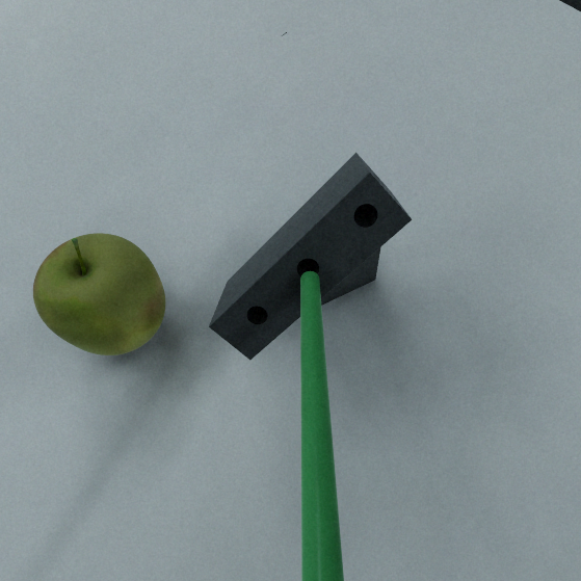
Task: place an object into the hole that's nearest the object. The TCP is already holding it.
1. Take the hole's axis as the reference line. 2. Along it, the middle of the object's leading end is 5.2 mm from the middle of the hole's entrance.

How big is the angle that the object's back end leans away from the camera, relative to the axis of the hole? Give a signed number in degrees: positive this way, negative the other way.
+4
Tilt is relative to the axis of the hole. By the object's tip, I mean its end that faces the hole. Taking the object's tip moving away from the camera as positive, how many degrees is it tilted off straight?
-4°
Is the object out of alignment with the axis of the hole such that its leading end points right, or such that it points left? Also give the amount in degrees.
Left, 1°
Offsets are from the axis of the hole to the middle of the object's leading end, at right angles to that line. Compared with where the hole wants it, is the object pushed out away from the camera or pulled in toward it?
Pushed out
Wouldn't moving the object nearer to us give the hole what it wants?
Yes
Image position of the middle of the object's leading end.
(309, 279)
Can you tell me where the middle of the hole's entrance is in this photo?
(308, 268)
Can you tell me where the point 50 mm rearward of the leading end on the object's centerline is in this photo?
(313, 353)
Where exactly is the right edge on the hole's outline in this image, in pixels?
(319, 268)
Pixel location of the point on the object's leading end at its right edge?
(319, 279)
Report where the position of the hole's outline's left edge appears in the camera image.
(296, 268)
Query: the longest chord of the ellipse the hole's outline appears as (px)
22 px
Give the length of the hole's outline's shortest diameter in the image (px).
21 px
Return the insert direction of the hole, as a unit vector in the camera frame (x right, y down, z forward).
[0.03, -0.49, 0.87]
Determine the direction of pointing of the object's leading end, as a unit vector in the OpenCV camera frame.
[0.01, -0.55, 0.83]
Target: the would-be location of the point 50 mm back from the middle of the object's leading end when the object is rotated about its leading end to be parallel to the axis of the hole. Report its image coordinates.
(310, 343)
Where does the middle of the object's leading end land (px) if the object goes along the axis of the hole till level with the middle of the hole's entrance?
(309, 274)
